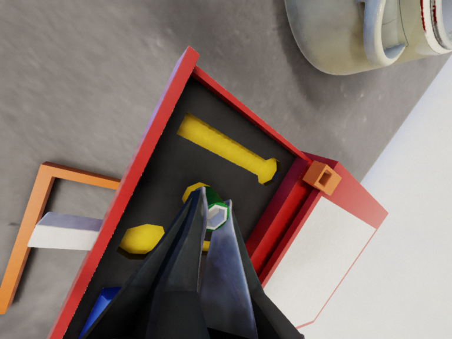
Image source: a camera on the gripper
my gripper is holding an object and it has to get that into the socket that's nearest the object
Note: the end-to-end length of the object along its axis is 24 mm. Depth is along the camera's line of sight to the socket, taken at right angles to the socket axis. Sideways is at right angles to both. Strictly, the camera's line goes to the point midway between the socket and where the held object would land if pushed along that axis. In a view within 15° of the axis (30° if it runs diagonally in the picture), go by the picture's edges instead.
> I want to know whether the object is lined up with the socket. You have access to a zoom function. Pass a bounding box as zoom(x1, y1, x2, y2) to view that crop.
zoom(130, 140, 230, 240)
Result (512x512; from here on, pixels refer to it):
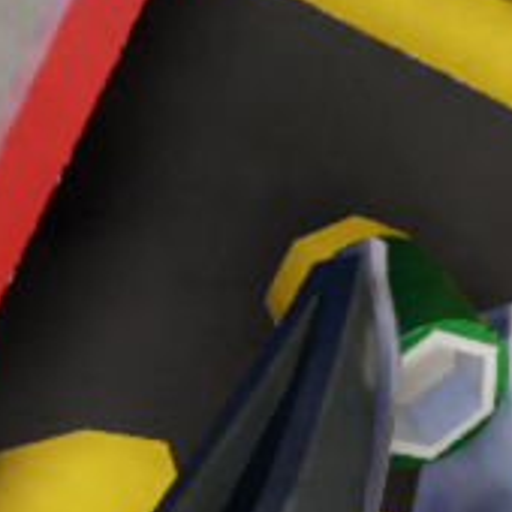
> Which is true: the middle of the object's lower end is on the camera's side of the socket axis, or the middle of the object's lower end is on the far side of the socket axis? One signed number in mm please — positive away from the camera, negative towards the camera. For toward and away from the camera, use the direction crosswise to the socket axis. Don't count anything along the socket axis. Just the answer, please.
-1.6
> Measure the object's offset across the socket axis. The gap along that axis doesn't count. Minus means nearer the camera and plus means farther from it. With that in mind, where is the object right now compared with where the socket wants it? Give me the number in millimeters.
-1.6 mm
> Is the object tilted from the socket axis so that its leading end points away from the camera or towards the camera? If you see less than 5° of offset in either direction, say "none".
none
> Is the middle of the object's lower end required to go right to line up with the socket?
no
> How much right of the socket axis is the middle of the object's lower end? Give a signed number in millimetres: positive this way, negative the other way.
2.3
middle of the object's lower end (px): (371, 300)
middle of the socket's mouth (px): (347, 290)
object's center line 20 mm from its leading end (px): (422, 378)
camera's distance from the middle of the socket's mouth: 13.2 cm
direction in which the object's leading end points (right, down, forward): [-0.45, -0.36, 0.82]
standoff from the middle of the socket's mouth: 8.1 mm
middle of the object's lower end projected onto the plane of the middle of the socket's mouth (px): (355, 275)
